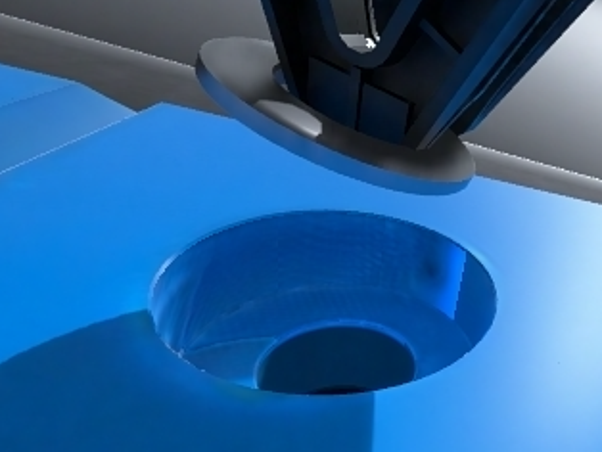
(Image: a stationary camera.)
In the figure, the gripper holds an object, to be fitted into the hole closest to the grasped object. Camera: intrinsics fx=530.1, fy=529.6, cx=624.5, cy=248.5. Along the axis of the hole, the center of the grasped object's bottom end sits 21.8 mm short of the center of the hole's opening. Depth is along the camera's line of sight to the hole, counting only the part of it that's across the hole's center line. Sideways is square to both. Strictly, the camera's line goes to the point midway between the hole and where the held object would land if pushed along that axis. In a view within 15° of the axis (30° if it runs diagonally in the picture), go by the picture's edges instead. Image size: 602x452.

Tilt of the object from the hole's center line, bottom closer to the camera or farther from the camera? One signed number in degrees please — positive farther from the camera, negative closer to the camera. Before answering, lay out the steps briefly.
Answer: If it were straight, the object would be seen about 69° from end-on
It's seen about 71° from end-on
Its rear end leans 71 - 69 = 2° farther from the camera, so its bottom points closer to the camera
Answer: -2

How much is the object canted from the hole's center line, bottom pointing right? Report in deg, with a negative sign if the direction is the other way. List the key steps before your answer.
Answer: Bottom at (350, 126)
10 mm back along its center line: (384, 50)
If it were straight, that would be at (356, 40)
The difference has a component of 29.3 px right
At about 10.07 px/mm, that's 29.3 / 10.07 = 2.9 mm
Its rear end leans asin(2.9 / 10) = 17° that way, so its bottom points left
Answer: -17

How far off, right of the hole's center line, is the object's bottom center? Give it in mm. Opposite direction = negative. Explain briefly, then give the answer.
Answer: Bottom at (350, 126), hole at (347, 283)
Gap along the axis ≈ 21.8 mm
Pushed straight in, it lands at (340, 275)
Its miss has a component of 7.1 px left
Scale that way ≈ 8.24 px/mm
Offset = 7.1 / 8.24 = 0.9 mm
Answer: -0.9

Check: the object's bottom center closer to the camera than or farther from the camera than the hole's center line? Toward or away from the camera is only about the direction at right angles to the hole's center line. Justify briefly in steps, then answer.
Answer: Bottom at (350, 126), hole at (347, 283)
Gap along the axis ≈ 21.8 mm
Pushed straight in, it lands at (340, 275)
Its miss has a component of 8.1 px farther from the camera
Scale that way ≈ 4.27 px/mm
Offset = 8.1 / 4.27 = 1.9 mm
Answer: Farther
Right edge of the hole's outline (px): (494, 287)
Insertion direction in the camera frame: [-0.30, 0.84, 0.46]
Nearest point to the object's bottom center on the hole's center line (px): (358, 133)
